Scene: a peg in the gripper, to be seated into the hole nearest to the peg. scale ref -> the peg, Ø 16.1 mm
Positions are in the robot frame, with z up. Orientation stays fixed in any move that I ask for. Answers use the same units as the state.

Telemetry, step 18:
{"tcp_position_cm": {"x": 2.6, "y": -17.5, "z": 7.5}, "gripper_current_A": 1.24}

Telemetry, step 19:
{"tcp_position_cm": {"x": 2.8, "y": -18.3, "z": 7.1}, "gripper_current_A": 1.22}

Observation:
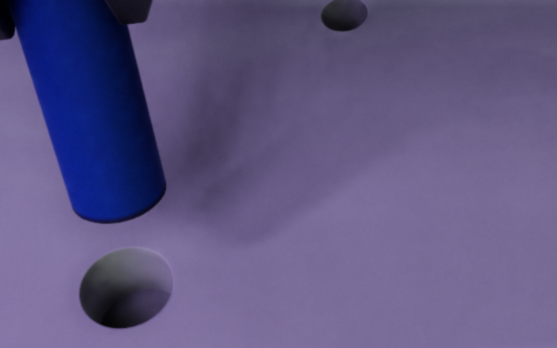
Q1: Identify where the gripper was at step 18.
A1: {"x": 2.6, "y": -17.5, "z": 7.5}
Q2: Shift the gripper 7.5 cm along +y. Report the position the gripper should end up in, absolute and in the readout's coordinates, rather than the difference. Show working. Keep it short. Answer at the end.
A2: Now at {"x": 2.8, "y": -18.3, "z": 7.1}
Move by {"x": 0.0, "y": 7.5, "z": 0.0}
x: 2.8 + 0.0 = 2.8
y: -18.3 + 7.5 = -10.8
z: 7.1 + 0.0 = 7.1
=> {"x": 2.8, "y": -10.8, "z": 7.1}
